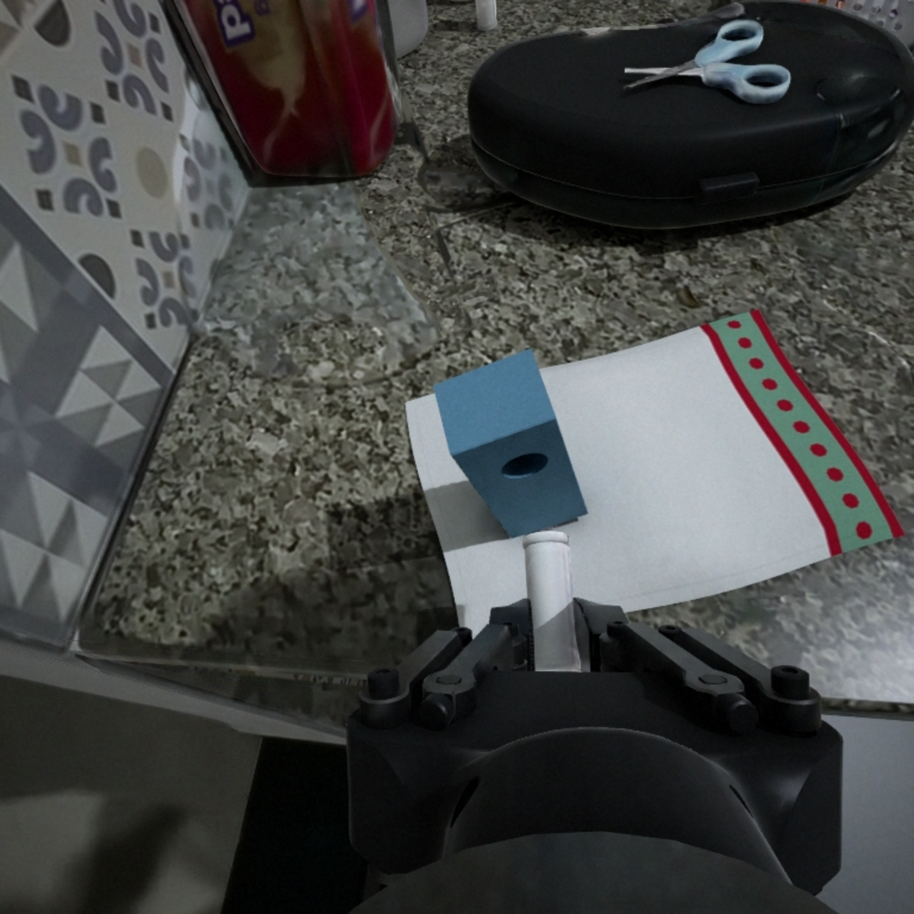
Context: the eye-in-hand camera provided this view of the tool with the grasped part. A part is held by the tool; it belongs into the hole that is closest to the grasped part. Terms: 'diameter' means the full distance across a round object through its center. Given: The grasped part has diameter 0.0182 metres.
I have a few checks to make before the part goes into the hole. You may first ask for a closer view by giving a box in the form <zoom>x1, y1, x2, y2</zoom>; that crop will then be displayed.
<zoom>410, 400, 720, 710</zoom>
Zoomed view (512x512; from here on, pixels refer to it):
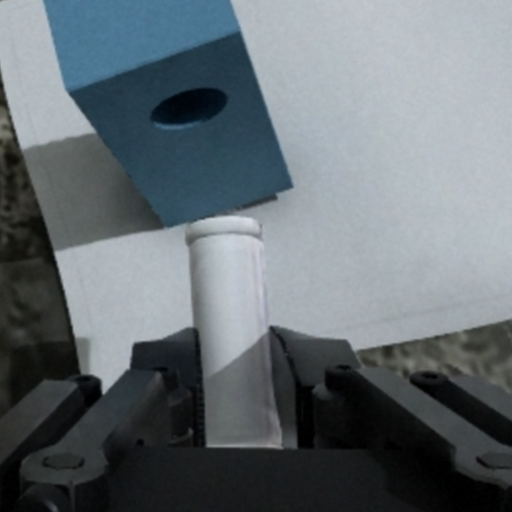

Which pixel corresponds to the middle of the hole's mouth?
(188, 109)

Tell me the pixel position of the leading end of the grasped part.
(223, 227)

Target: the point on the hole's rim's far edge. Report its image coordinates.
(194, 126)

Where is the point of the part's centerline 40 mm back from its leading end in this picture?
(237, 404)

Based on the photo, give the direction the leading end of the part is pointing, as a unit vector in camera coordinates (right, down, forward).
[-0.01, -0.91, 0.42]

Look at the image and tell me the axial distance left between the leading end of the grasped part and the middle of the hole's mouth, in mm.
29 mm

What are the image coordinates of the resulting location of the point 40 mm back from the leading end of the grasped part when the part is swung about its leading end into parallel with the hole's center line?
(277, 397)

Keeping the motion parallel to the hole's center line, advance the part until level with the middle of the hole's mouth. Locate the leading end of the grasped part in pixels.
(190, 121)

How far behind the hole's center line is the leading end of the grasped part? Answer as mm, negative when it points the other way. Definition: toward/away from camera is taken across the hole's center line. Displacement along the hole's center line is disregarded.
6

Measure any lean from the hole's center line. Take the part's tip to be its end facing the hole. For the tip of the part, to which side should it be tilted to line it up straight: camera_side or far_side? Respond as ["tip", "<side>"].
["tip", "far_side"]

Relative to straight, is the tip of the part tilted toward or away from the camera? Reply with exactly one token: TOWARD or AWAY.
TOWARD

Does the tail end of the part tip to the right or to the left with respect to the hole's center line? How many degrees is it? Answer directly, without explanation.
left, 13 deg

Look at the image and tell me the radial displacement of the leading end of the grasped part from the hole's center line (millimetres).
6 mm

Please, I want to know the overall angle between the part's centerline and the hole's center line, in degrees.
13 deg
